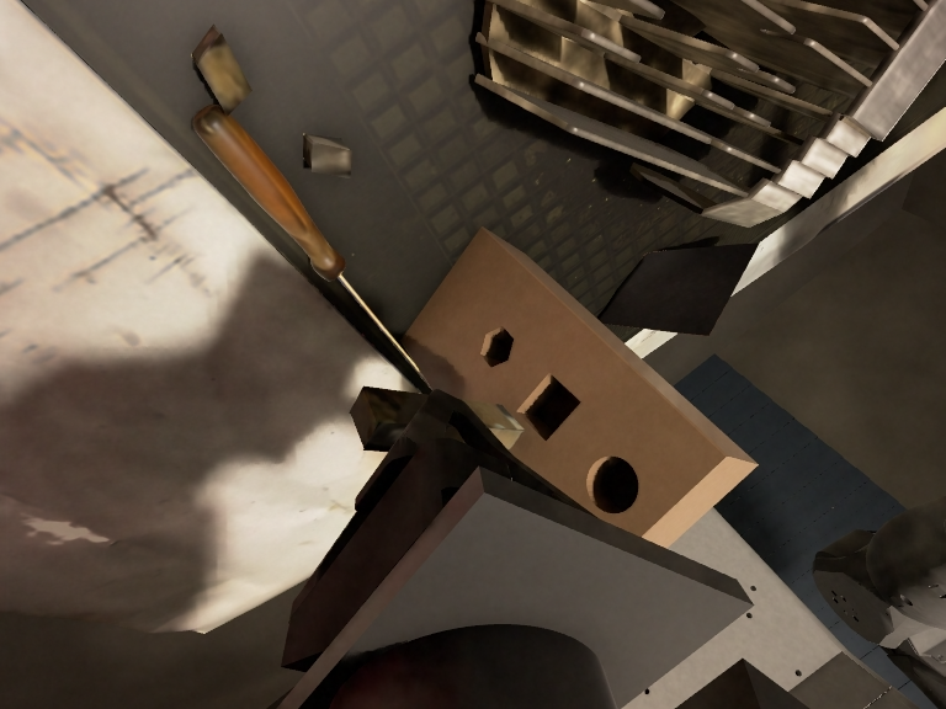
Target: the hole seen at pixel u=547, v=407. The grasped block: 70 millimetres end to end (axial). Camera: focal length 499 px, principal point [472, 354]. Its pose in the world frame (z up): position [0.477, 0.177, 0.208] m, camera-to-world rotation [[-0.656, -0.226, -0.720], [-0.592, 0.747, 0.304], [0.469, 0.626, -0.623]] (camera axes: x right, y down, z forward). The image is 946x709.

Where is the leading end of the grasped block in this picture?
[502, 433]

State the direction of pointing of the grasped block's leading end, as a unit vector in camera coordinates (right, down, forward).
[0.70, 0.18, 0.69]

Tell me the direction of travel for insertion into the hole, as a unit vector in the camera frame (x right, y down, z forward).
[0.66, 0.23, 0.72]

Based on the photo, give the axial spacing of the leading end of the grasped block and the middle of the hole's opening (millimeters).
10.9

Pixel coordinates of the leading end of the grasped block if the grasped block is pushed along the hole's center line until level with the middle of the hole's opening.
[517, 436]

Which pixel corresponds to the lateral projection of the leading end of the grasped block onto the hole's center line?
[532, 403]

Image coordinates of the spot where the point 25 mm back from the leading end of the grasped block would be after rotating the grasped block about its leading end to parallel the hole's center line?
[462, 426]

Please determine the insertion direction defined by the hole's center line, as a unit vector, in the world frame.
[-1.00, 0.00, 0.00]

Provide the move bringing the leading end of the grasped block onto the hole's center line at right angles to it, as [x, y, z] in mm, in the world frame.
[0.0, -19.3, 1.3]

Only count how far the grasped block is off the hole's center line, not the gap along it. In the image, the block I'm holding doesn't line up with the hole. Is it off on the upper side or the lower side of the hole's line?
lower

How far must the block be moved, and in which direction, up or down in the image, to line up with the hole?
15.1 mm up

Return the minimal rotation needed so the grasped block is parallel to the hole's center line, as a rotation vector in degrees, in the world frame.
[0, -1, -4]

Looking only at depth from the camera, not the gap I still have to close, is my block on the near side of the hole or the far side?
It's on the far side.

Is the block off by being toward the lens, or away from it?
Away from the lens, 12.1 mm.

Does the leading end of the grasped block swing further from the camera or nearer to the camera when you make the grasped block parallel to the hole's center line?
Further

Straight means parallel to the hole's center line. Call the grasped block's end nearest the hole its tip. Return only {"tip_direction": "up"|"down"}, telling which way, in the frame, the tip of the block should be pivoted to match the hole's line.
{"tip_direction": "down"}

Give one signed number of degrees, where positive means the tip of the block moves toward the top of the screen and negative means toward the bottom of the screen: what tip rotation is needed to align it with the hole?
-3

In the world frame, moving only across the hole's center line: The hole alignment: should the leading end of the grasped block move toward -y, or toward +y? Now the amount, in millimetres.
19.3 mm -y

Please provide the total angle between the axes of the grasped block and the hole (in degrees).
4
